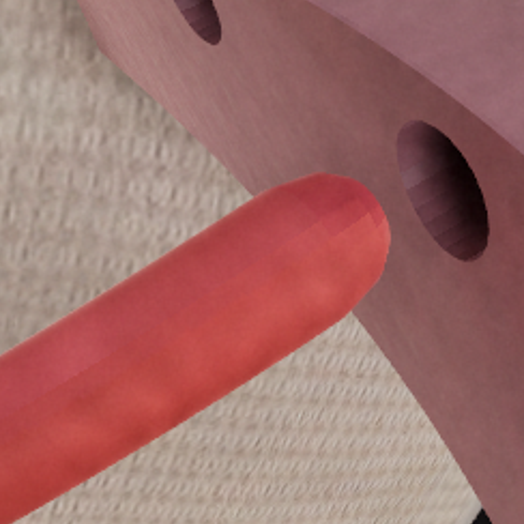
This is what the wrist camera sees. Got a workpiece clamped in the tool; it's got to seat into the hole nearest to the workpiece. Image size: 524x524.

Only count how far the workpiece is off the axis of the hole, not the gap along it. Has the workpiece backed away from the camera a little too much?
Yes
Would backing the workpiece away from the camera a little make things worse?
Yes
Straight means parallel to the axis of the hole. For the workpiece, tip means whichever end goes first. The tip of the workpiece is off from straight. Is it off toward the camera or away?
away
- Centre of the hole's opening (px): [441, 191]
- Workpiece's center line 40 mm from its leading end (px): [51, 407]
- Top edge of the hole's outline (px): [404, 123]
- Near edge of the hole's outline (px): [474, 173]
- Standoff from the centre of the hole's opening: 9.6 mm
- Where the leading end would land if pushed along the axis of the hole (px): [423, 182]
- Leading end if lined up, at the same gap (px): [376, 228]
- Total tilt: 11 degrees
